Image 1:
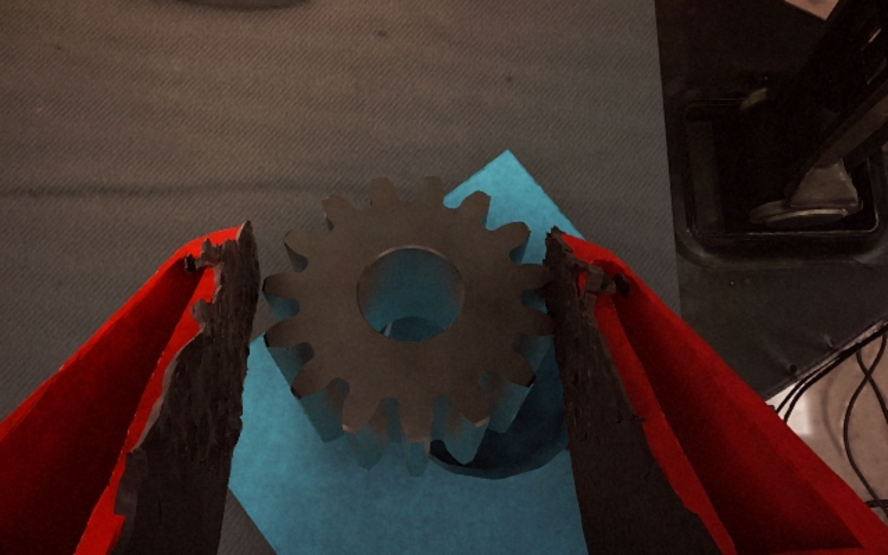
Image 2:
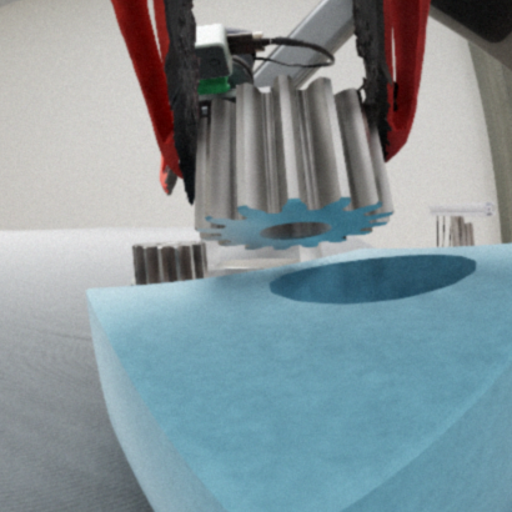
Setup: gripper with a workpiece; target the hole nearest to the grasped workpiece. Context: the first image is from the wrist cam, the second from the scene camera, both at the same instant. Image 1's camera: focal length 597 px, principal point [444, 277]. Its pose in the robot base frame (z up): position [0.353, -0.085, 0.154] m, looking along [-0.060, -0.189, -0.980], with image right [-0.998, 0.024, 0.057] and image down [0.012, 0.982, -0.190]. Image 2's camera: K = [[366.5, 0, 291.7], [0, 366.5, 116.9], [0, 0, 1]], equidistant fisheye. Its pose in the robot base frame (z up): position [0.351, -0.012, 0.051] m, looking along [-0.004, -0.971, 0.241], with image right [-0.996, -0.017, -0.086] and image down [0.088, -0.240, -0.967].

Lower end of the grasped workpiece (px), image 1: [412, 355]
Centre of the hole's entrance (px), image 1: [489, 363]
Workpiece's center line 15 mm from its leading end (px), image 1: [411, 321]
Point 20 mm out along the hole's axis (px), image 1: [505, 357]
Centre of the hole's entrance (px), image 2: [372, 274]
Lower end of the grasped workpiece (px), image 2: [295, 231]
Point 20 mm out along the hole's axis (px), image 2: [364, 182]
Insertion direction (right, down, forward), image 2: [0.09, 0.97, -0.24]
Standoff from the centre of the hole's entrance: 11 mm
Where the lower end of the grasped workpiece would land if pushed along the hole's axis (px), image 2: [299, 281]
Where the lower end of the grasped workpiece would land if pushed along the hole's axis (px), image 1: [411, 358]

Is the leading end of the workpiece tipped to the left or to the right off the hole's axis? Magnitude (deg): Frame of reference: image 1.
1° right

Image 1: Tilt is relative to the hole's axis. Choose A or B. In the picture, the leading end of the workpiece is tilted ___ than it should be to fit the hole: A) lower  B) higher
A

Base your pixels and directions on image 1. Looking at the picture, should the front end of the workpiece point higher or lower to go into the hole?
higher

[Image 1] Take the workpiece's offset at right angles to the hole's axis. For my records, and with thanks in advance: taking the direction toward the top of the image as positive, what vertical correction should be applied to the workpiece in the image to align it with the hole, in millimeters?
-1 mm
